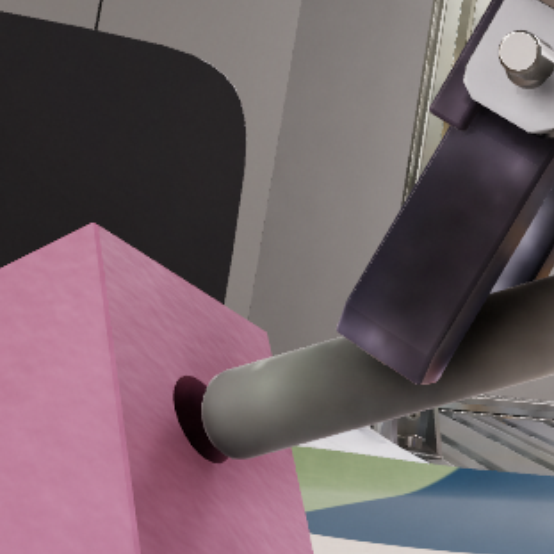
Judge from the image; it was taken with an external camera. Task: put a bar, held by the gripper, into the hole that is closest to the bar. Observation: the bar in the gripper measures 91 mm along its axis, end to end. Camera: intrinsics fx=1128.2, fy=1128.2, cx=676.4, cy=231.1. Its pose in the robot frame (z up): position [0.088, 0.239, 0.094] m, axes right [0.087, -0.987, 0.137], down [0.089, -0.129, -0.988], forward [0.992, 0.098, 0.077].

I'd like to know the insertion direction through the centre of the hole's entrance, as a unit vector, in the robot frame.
[0.00, 0.84, -0.55]
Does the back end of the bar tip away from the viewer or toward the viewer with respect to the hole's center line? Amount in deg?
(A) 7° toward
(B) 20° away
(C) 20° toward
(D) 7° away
A
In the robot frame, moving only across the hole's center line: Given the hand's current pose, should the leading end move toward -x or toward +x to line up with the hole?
+x
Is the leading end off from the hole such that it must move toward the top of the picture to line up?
yes
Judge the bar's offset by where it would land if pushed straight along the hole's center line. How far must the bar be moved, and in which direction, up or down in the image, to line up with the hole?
1.1 mm up
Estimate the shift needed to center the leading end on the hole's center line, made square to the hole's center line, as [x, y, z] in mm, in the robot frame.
[3.0, 0.9, 1.3]
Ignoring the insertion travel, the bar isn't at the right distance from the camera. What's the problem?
It's too close to the camera.
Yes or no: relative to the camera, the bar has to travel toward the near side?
No
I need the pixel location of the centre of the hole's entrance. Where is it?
(203,419)
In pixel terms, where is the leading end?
(214,421)
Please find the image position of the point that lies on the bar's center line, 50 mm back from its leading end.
(477,346)
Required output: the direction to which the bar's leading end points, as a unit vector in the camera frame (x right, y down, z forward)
[-0.95, 0.28, 0.16]
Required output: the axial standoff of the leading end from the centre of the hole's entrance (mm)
3.2 mm
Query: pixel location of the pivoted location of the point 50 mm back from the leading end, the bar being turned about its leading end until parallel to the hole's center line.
(469,297)
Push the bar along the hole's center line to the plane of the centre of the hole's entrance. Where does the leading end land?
(198,428)
